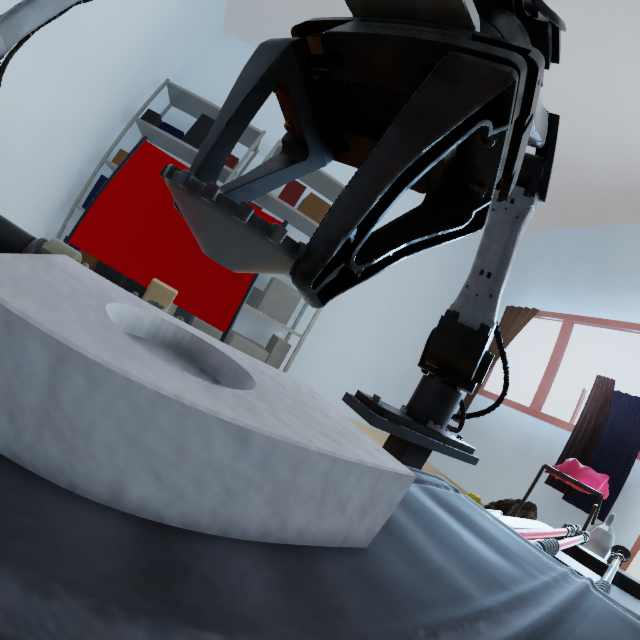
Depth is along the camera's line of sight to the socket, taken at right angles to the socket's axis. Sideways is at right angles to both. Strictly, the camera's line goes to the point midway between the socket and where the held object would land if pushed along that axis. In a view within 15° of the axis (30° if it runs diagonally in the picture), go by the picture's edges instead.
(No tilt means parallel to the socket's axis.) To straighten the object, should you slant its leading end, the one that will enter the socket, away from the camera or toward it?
toward
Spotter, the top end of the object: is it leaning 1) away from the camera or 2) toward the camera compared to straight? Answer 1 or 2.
2
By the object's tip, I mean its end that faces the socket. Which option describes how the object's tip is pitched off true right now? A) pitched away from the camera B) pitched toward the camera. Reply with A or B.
A
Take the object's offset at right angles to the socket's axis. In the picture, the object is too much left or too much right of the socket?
Too much left
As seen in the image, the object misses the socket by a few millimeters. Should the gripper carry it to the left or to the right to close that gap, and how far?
To the right, 2 mm
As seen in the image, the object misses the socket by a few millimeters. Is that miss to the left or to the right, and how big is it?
To the left, 2 mm
